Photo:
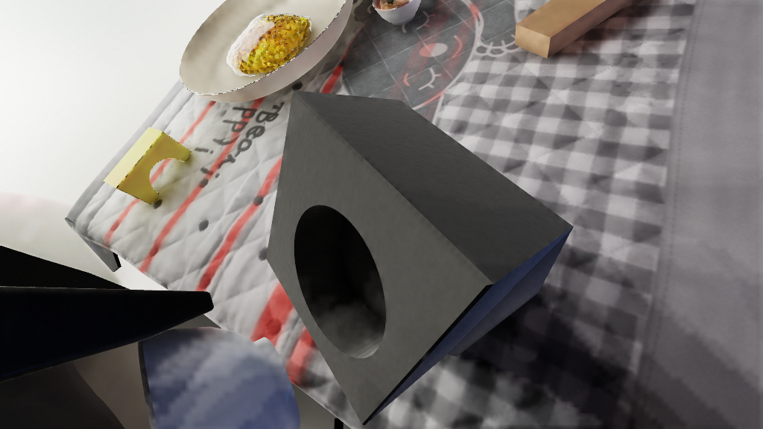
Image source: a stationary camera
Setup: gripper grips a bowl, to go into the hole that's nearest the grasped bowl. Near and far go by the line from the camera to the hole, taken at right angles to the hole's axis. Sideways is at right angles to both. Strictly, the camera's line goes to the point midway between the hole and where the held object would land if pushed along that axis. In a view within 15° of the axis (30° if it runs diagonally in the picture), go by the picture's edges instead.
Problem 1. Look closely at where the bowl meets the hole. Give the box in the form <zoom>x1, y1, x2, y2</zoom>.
<zoom>90, 9, 510, 429</zoom>
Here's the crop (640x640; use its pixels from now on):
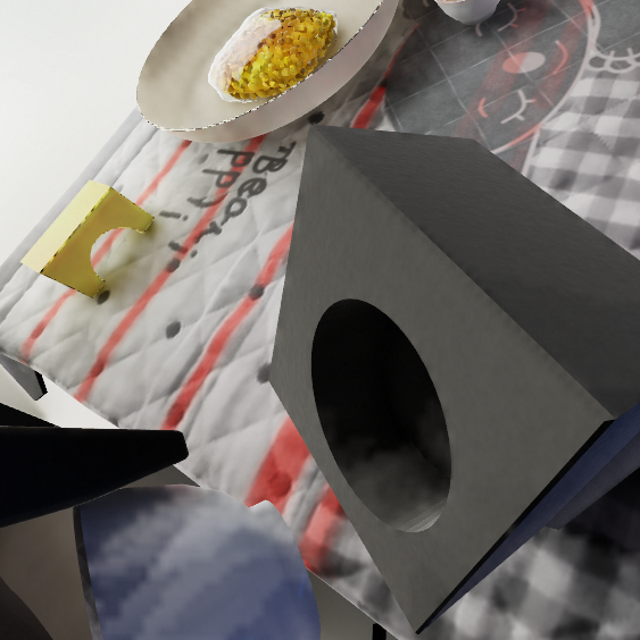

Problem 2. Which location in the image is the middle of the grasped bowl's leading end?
[288, 569]

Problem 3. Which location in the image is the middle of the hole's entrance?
[368, 415]

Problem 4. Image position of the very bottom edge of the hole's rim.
[418, 531]

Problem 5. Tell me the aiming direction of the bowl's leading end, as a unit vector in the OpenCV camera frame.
[0.76, -0.21, 0.61]

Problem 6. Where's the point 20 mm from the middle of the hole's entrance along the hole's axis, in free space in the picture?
[253, 462]

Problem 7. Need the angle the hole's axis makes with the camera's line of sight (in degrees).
62

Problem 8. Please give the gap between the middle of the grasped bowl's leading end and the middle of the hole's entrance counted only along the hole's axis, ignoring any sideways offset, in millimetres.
19.5

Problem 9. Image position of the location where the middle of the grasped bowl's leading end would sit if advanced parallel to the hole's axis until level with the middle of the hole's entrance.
[395, 506]

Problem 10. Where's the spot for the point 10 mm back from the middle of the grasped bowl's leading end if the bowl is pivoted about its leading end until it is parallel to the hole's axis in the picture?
[214, 612]

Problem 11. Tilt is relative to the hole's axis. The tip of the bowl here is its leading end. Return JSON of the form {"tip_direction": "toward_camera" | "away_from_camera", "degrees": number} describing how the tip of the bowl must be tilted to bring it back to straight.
{"tip_direction": "away_from_camera", "degrees": 3}
